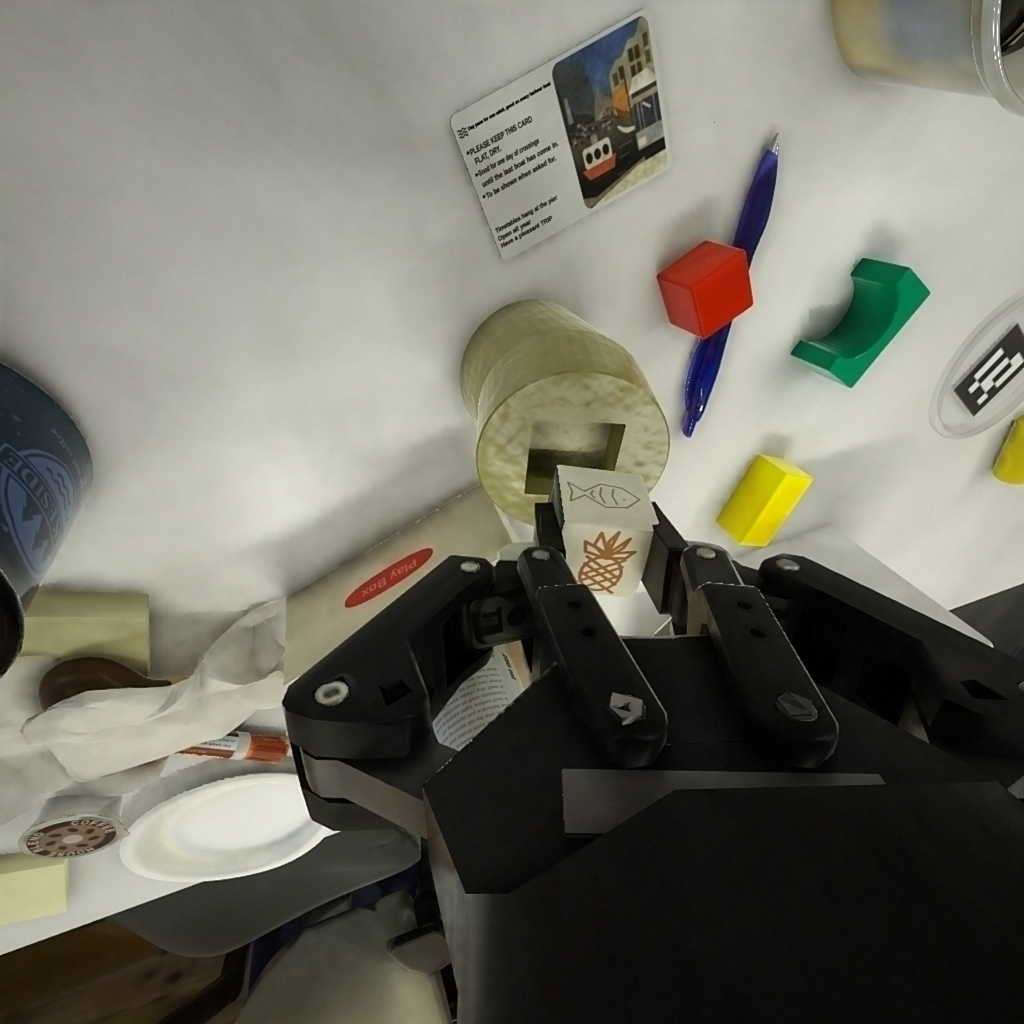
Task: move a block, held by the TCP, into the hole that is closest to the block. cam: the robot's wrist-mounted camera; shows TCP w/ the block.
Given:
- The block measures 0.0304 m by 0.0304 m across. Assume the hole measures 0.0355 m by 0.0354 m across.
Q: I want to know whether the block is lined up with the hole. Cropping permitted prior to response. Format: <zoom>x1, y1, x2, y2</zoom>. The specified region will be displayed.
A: <zoom>430, 360, 670, 600</zoom>
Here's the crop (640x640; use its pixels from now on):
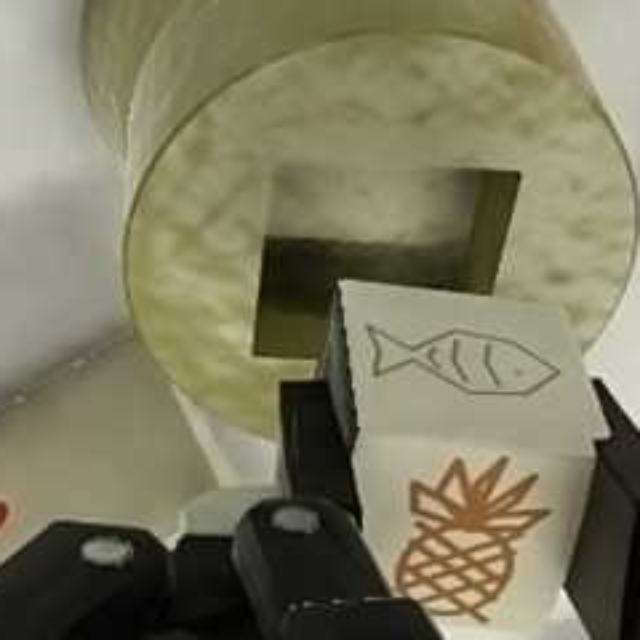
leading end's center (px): (424, 381)
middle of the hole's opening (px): (379, 269)
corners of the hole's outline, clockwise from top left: (271, 159), (523, 170), (474, 365), (250, 358)
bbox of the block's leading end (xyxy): [294, 276, 565, 475]
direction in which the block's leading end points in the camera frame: [-0.01, -0.62, 0.78]
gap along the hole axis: 22.7 mm
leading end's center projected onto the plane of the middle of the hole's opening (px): (402, 283)
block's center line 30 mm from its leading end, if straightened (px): (460, 544)
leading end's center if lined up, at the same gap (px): (399, 367)
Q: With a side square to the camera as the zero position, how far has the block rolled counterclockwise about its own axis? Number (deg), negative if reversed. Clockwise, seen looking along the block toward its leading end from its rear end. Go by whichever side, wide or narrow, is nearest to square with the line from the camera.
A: -22.9
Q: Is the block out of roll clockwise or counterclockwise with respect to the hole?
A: clockwise
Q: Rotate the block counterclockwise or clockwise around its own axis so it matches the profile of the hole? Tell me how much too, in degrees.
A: counterclockwise, 4.4 degrees
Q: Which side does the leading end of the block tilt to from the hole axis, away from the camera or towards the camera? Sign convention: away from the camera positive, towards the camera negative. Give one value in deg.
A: 3.0
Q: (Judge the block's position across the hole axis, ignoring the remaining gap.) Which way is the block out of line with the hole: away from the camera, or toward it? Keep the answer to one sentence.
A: It is out of line away from the camera.
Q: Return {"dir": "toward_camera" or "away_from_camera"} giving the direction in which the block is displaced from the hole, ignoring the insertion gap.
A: {"dir": "away_from_camera"}
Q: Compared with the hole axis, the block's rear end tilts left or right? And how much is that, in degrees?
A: left, 0.4 degrees
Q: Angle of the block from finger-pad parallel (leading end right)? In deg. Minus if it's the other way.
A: 0.1
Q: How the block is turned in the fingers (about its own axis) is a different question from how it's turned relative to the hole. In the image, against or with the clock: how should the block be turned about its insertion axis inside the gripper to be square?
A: against the clock
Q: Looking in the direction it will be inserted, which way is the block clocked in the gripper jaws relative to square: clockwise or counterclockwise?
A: Clockwise
